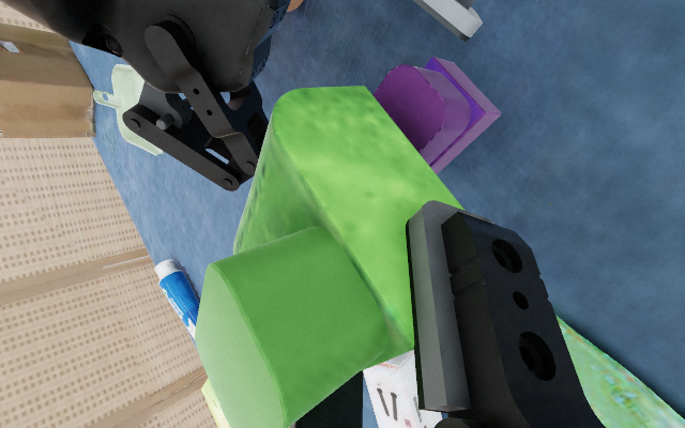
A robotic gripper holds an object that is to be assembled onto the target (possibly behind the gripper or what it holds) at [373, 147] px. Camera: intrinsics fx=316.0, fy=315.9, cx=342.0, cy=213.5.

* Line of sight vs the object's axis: 49°
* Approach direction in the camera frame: [0.67, -0.20, 0.71]
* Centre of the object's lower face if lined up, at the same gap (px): [342, 150]
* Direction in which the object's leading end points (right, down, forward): [0.75, -0.27, 0.60]
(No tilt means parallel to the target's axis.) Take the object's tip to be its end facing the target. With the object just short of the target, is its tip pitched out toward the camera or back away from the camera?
Out toward the camera
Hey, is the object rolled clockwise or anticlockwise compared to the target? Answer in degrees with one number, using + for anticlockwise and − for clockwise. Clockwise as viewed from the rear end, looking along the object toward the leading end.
+1
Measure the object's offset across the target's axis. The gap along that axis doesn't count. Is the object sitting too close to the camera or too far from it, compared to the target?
Too close
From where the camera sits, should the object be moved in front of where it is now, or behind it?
behind
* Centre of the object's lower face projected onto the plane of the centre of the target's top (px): [402, 215]
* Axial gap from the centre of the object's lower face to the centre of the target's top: 18 mm
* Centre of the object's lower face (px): [373, 225]
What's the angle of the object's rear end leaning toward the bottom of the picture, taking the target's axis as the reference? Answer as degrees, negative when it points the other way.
+3
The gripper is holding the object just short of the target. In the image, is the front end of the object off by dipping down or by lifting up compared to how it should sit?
up
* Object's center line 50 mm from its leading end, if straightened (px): [242, 276]
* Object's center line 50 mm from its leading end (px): [233, 285]
